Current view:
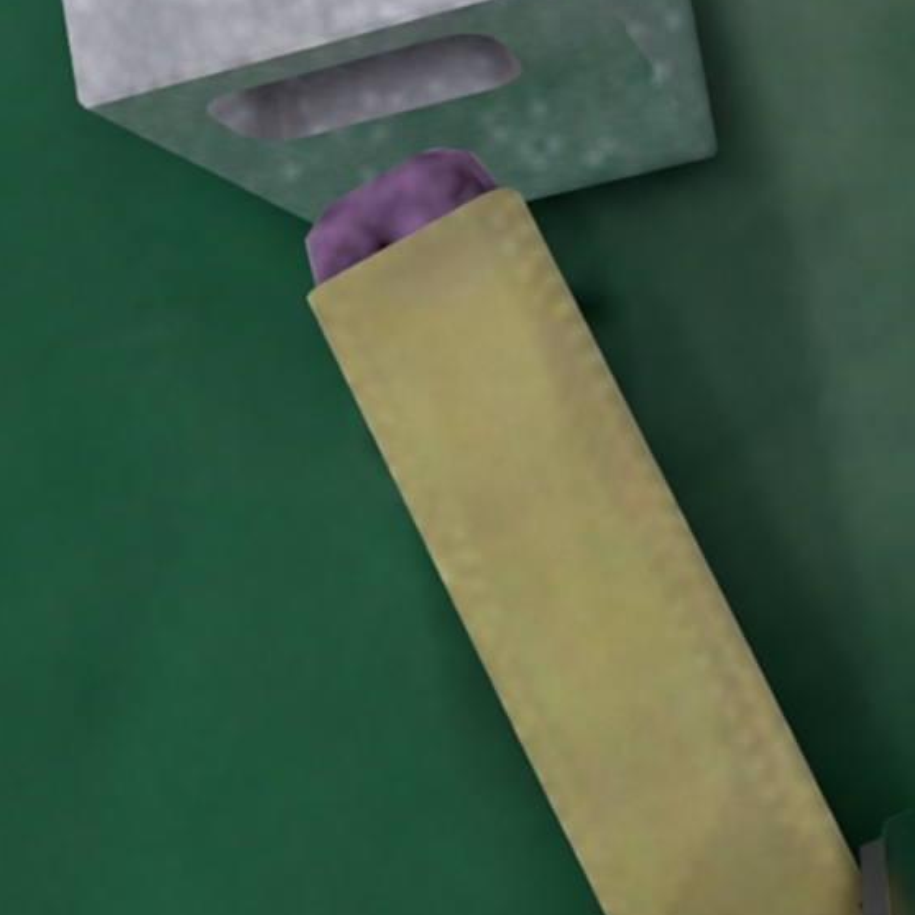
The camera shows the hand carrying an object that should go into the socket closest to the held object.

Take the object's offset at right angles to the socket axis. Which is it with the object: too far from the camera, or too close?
Too far from the camera, 1.7 mm.
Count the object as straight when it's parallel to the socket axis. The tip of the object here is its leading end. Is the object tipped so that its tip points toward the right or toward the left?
Its tip points toward the left.
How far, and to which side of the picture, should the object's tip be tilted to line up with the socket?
16.3° to the right
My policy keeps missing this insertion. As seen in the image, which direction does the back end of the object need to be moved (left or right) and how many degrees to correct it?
Left, 16.3 degrees
